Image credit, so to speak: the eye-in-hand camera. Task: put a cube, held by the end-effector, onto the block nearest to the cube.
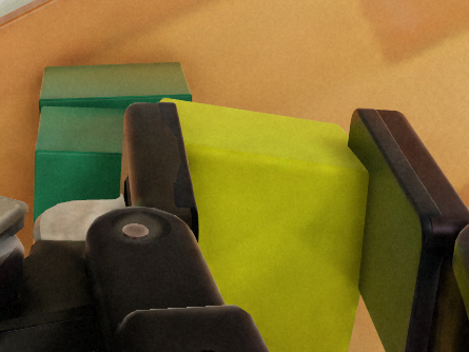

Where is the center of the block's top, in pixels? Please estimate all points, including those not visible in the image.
(119,236)
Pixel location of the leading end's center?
(234,196)
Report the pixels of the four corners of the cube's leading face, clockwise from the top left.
(159,95), (343,123), (306,294), (129,268)
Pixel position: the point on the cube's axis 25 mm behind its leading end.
(259,254)
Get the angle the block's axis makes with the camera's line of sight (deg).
21°
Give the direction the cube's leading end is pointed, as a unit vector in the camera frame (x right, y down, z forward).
[0.00, -0.23, 0.97]
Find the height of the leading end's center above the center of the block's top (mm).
8.0 mm
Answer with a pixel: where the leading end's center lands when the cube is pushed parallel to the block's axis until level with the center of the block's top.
(228,181)
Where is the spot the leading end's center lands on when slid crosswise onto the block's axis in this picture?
(120,254)
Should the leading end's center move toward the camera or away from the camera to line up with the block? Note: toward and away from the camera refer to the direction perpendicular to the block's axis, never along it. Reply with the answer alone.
away
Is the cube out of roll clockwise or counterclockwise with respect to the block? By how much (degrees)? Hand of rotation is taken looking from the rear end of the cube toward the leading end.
clockwise, 7°
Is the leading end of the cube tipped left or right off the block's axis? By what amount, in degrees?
left, 1°
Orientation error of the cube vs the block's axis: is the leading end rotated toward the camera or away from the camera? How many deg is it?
0°
